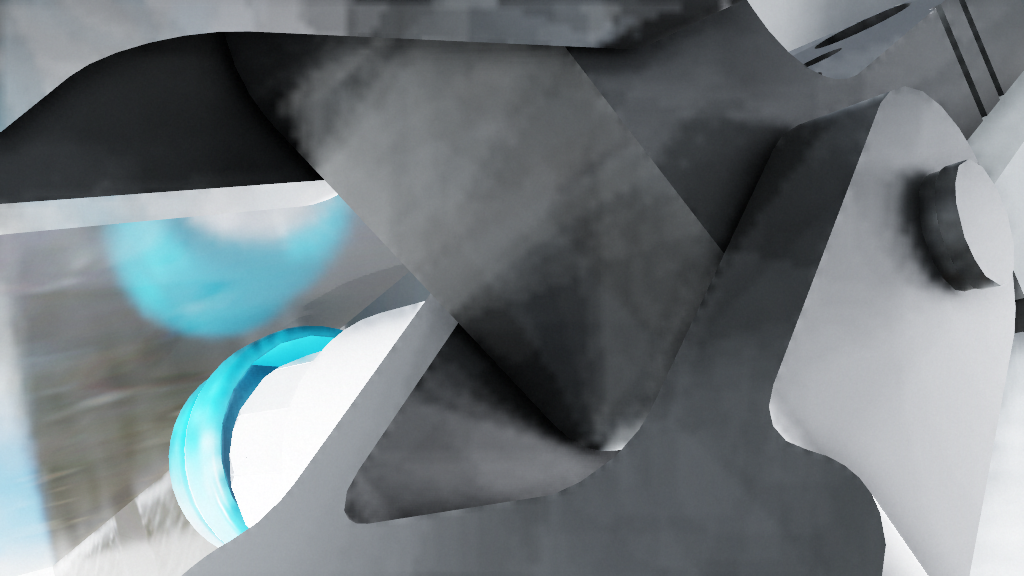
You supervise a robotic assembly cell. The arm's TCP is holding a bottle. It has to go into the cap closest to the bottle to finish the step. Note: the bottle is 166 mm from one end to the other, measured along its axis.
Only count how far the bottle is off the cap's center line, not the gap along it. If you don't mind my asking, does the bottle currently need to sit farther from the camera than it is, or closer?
farther
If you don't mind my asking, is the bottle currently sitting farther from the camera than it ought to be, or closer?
closer
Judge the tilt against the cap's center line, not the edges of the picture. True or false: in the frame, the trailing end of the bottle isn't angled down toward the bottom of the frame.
False
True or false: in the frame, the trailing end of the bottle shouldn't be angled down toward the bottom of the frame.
True
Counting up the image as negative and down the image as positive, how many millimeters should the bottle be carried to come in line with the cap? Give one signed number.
-2.3 mm
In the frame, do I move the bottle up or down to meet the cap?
up
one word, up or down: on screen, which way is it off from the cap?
down
